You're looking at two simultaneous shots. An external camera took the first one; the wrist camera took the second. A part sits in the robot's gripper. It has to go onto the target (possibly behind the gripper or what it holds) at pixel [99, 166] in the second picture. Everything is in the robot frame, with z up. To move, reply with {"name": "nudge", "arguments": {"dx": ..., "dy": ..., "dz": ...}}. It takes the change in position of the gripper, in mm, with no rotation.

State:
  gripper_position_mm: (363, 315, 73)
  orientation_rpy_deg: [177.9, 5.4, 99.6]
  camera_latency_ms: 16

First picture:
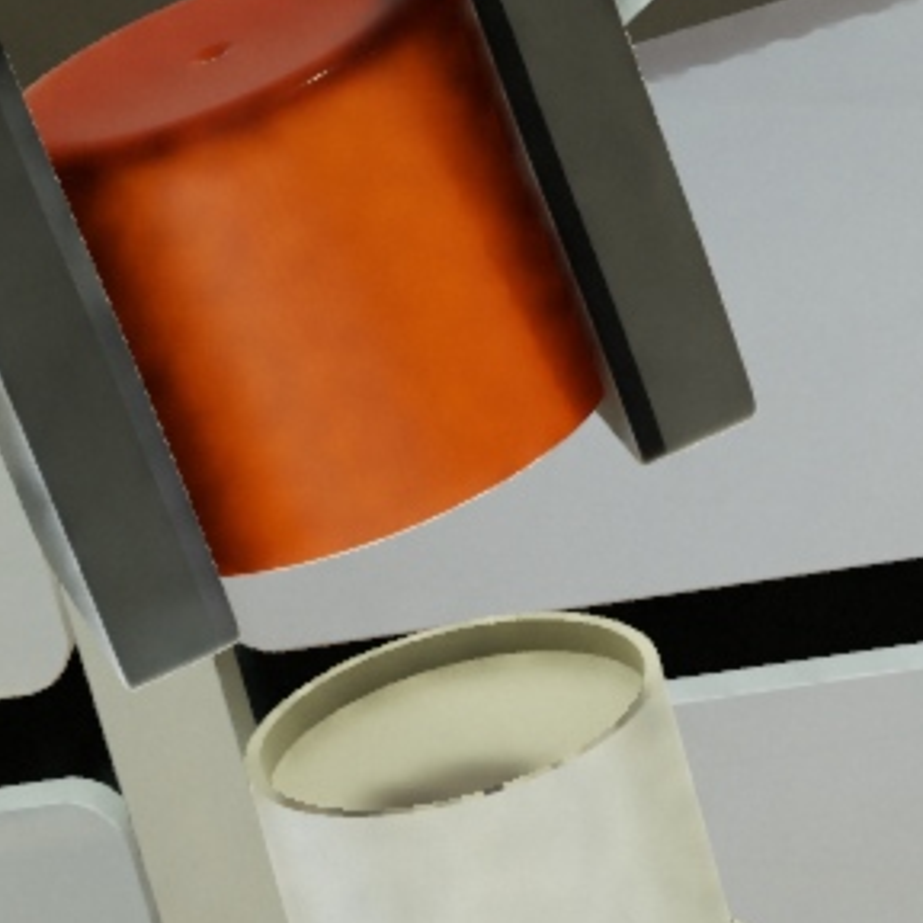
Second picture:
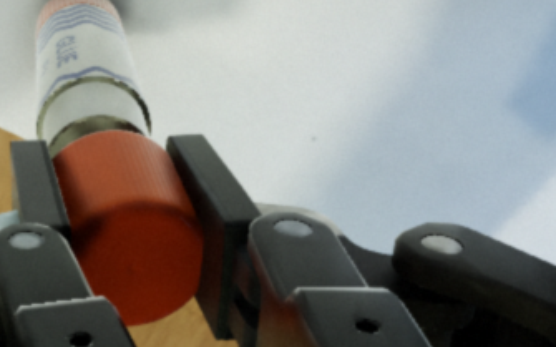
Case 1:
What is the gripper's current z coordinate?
73 mm

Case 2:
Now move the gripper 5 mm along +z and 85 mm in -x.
{"name": "nudge", "arguments": {"dx": -85, "dy": 0, "dz": 5}}

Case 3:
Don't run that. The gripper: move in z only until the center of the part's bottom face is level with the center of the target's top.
{"name": "nudge", "arguments": {"dx": 0, "dy": 0, "dz": -17}}
